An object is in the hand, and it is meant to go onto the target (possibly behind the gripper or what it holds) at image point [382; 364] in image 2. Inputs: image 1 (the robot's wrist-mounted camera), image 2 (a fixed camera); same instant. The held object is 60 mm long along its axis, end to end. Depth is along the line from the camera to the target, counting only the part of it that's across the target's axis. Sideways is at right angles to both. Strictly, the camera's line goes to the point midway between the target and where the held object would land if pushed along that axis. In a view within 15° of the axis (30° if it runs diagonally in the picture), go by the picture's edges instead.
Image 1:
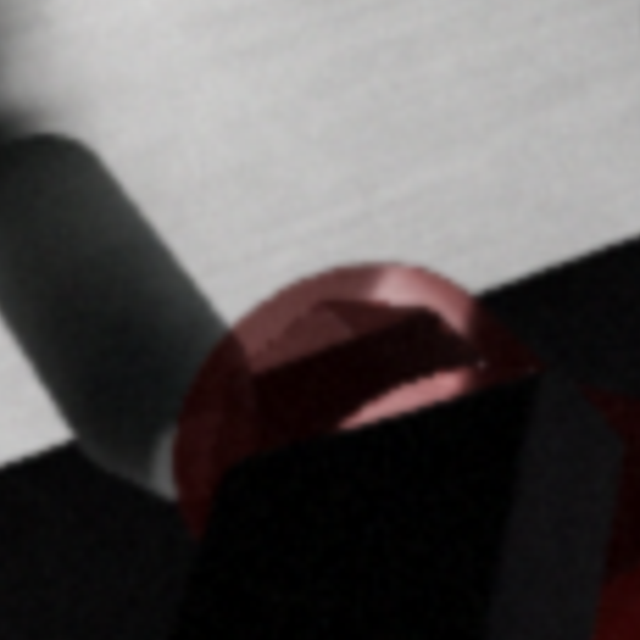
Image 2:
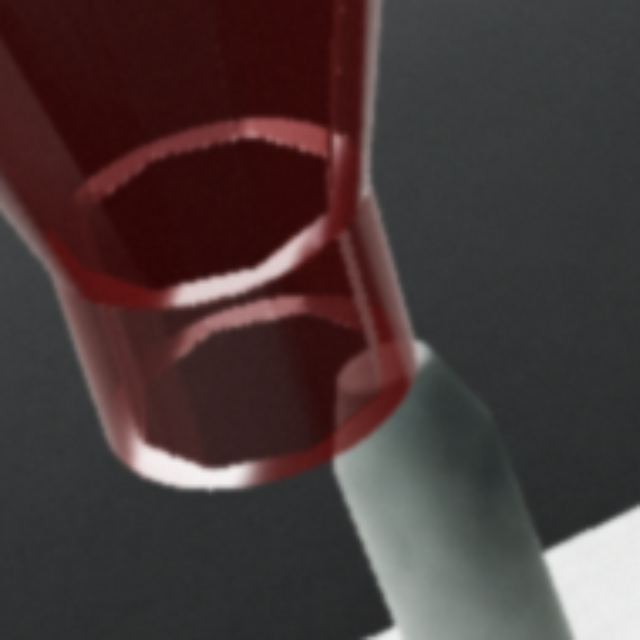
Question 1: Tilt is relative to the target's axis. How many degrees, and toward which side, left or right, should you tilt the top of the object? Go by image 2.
4 degrees, left
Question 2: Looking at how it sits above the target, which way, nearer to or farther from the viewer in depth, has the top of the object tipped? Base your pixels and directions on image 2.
Toward the viewer
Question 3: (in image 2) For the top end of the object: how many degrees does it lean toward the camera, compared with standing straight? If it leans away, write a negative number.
+8°
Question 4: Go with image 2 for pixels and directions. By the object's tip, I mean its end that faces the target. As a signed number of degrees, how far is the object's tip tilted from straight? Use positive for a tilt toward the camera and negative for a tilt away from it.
-8°
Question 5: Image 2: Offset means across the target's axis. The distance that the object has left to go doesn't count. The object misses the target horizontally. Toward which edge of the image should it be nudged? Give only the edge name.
right
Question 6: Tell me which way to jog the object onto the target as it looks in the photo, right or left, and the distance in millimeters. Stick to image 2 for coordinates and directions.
Right, 10.2 millimeters
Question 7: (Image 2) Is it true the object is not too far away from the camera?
Yes
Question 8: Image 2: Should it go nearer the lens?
No
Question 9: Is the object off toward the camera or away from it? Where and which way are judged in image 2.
toward
